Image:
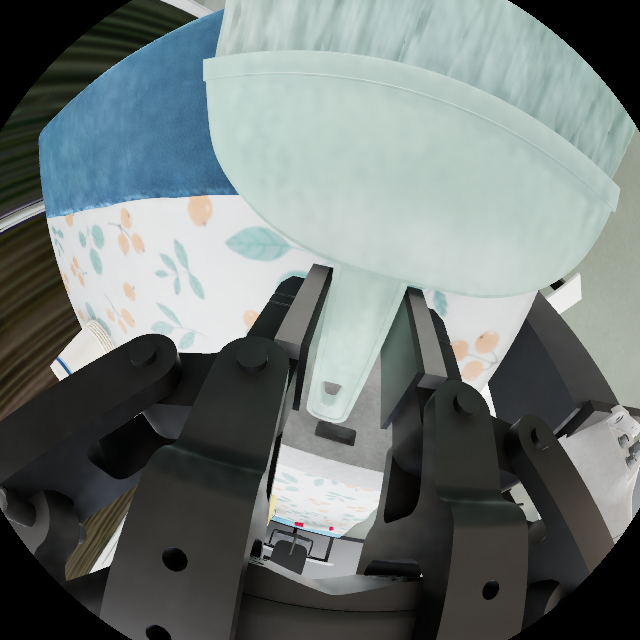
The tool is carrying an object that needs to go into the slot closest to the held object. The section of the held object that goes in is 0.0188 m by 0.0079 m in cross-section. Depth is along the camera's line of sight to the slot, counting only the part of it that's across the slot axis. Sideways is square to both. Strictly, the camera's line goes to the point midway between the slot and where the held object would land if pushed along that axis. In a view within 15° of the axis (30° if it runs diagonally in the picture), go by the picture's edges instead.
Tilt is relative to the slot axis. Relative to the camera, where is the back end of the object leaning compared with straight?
Toward the camera
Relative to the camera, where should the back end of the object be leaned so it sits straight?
Away from the camera
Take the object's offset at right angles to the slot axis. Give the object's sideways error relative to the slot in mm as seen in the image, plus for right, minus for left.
-8.3 mm
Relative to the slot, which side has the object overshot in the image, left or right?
Left
